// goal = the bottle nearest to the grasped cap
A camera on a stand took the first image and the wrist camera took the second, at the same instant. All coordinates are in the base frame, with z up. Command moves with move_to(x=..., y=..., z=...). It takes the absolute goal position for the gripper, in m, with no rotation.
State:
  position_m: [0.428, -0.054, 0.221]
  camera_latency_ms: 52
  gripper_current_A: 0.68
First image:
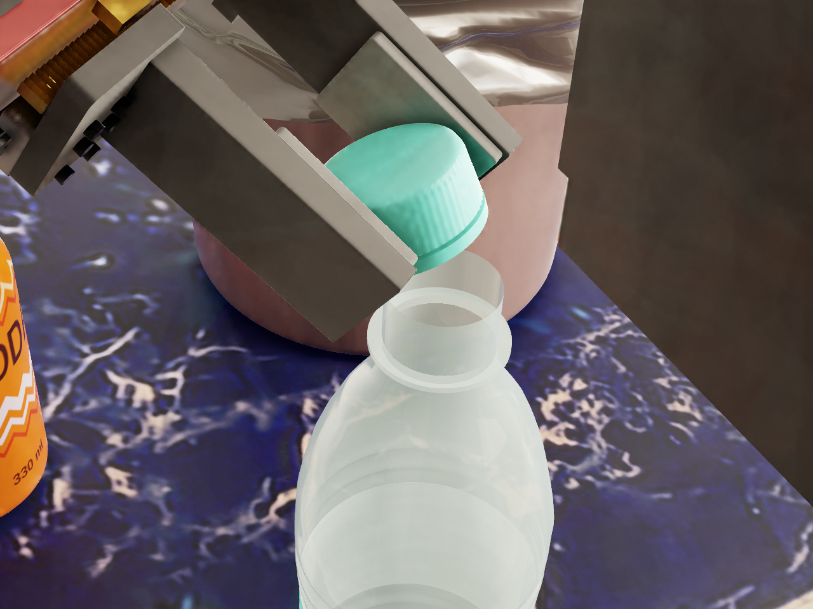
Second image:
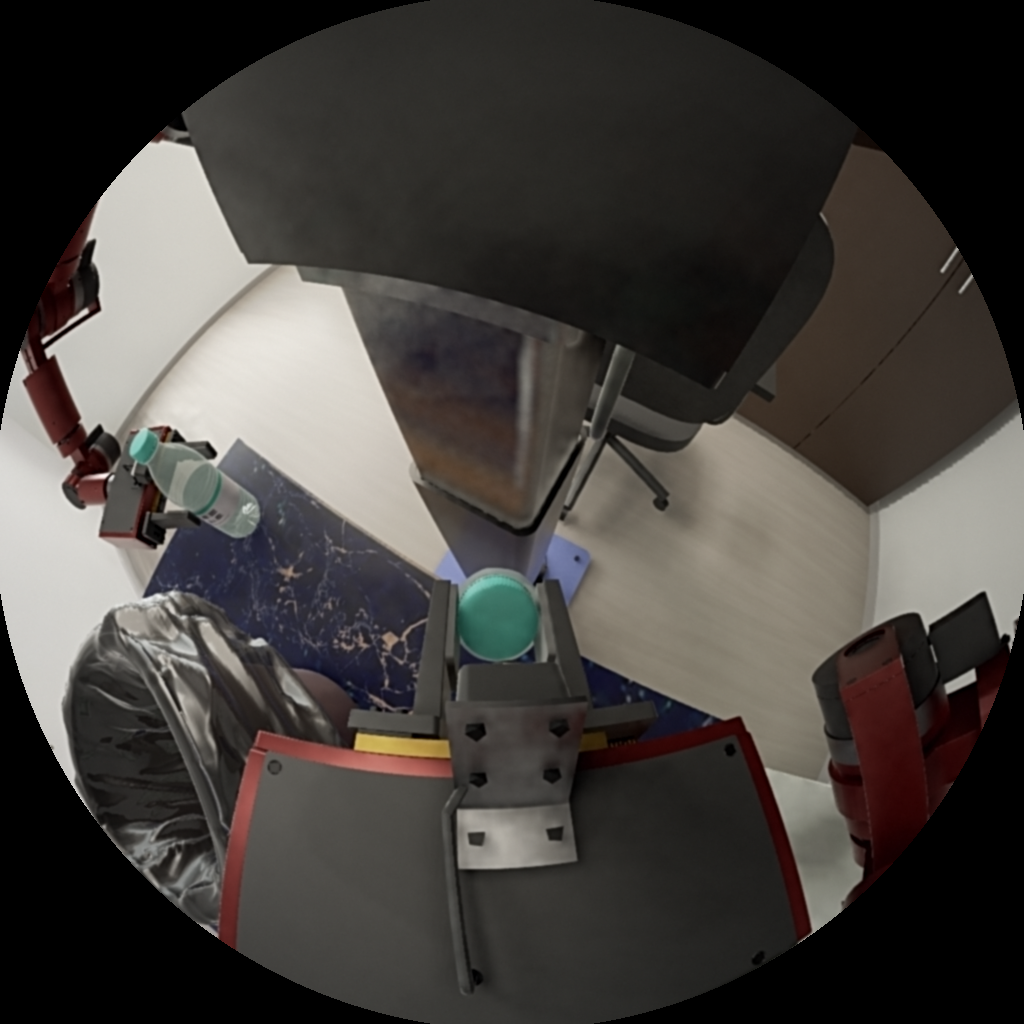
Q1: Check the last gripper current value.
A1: 0.68 A
